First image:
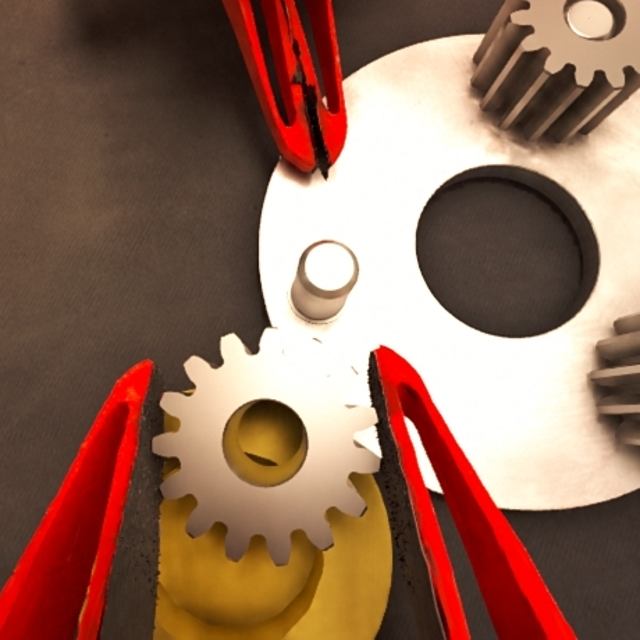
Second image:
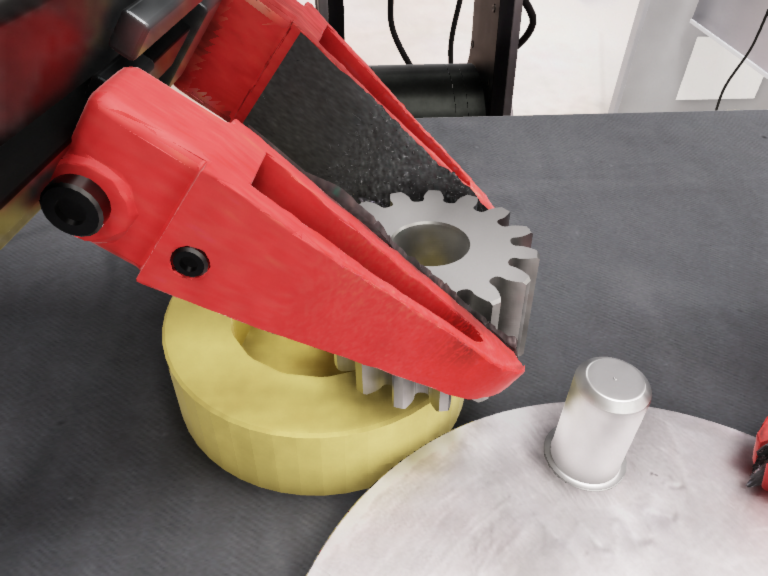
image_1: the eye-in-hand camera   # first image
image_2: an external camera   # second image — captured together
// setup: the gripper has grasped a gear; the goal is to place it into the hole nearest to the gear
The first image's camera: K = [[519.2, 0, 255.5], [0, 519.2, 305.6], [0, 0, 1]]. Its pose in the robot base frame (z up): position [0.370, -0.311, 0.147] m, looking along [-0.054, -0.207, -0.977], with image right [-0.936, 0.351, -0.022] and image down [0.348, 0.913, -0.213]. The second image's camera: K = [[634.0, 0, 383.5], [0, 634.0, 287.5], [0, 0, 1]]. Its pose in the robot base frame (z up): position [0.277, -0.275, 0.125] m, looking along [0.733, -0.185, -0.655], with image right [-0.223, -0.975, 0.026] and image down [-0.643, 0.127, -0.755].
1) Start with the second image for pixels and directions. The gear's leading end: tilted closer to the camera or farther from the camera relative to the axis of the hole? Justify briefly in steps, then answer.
Leading end at (426, 339)
20 mm back along its center line: (428, 266)
If it were straight, that would be at (433, 269)
The difference has a component of 3.1 px farther from the camera
At about 3.15 px/mm, that's 3.1 / 3.15 = 1.0 mm
Its tail end leans asin(1.0 / 20) = 3° that way, so its leading end points closer to the camera
So: Closer

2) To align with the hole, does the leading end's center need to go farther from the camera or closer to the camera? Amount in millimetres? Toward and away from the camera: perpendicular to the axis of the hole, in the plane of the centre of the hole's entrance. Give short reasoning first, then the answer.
The second image: leading end at (426, 339), hole at (321, 308)
The first image: leading end at (270, 432), hole at (228, 549)
Let g be the gap along the axis, d the offset away from the second image's camera, and s the offset to the right in the second image
s ≈ 24.2 mm
In the second image it looks -8.1 mm out along the axis: 0.73 g + 0.67 d - 0.07 s = -8.1
In the first image it looks 1.4 mm across the axis (right is positive): -0.9 d - 0.43 s = 1.4
Solving: g = 3.3 mm, d = -13.1 mm
So: Farther, 13.1 mm
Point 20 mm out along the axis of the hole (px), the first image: (220, 574)
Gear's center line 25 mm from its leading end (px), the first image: (265, 441)
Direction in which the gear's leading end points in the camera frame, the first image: [0.07, 0.17, 0.98]
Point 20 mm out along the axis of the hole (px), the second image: (318, 241)
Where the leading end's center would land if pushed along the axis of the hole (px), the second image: (425, 349)
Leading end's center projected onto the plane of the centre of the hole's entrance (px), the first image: (270, 431)
